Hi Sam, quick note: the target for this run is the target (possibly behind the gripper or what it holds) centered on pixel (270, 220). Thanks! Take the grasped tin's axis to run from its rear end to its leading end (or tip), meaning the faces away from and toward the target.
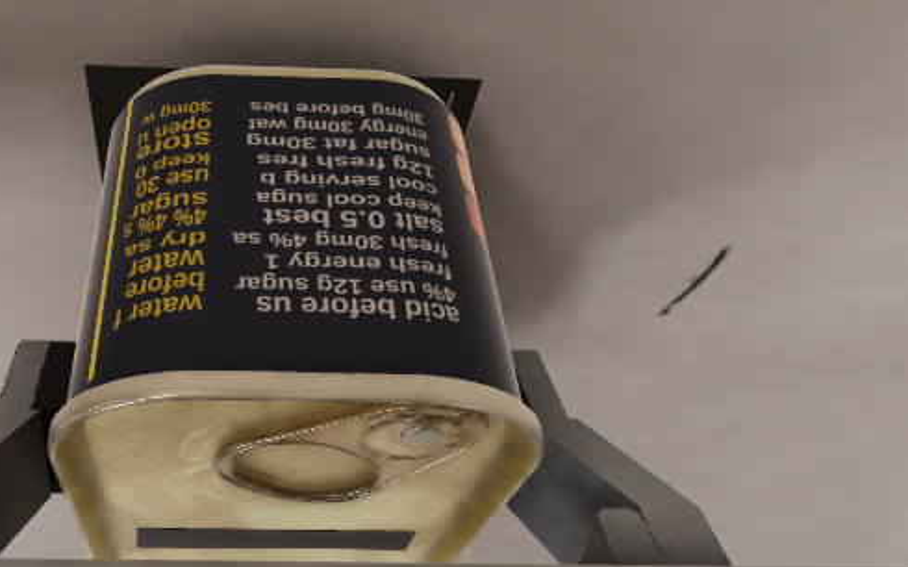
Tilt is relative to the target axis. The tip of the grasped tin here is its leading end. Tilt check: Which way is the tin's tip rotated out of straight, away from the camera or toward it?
The tip is rotated 4° toward the camera.
